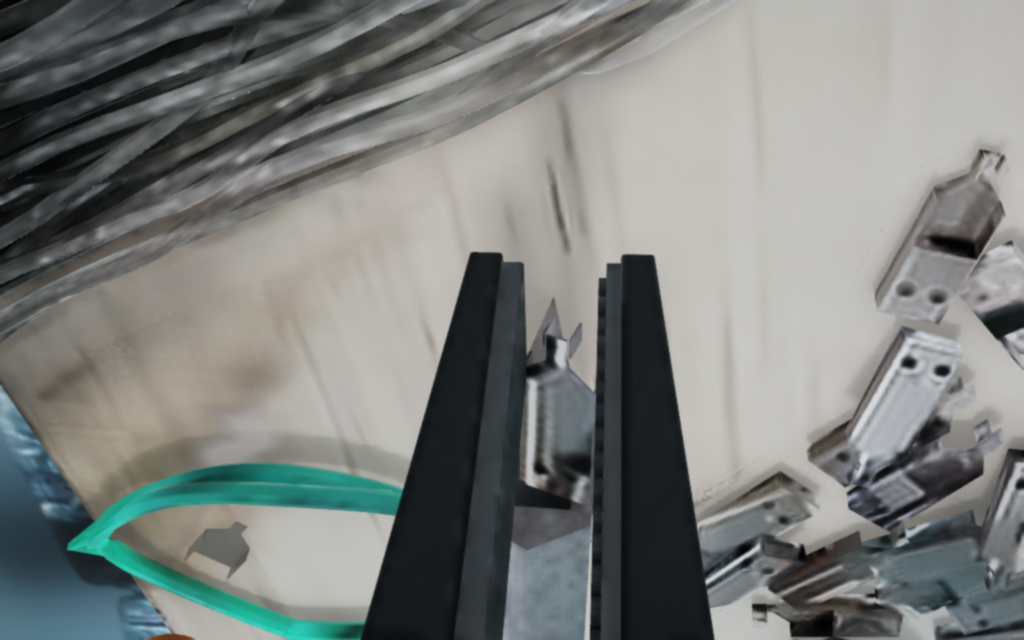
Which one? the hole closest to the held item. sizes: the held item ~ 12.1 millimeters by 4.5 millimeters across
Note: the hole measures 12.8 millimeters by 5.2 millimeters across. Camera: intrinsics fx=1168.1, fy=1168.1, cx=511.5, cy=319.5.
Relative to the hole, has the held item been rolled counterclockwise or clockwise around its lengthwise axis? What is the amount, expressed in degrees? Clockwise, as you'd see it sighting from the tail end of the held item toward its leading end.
19° clockwise
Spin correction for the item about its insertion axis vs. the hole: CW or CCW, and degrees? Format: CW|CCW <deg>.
CCW 19
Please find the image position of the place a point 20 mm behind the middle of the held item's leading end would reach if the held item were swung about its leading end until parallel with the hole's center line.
x=561, y=400
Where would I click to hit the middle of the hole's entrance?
x=532, y=494
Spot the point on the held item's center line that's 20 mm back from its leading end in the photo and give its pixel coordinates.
x=561, y=400
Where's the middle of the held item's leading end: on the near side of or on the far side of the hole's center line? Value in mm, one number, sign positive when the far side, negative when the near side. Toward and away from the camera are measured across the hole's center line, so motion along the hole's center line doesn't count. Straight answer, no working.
0.0
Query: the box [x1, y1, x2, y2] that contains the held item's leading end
[519, 462, 599, 506]
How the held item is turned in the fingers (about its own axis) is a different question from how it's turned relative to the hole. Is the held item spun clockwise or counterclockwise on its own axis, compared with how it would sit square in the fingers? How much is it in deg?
21° clockwise
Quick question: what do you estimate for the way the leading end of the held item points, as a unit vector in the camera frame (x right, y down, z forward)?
[0.02, 0.73, 0.68]
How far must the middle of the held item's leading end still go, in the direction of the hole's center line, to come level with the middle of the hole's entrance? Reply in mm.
2.8 mm
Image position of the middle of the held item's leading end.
x=559, y=484
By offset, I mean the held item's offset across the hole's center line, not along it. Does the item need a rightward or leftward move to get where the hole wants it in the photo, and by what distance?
Leftward, 4.3 mm
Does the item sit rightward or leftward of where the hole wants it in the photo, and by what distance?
Rightward, 4.3 mm
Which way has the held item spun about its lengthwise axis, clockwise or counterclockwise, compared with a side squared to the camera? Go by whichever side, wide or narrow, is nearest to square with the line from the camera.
Clockwise
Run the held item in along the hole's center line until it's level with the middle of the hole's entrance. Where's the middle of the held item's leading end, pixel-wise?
x=559, y=495
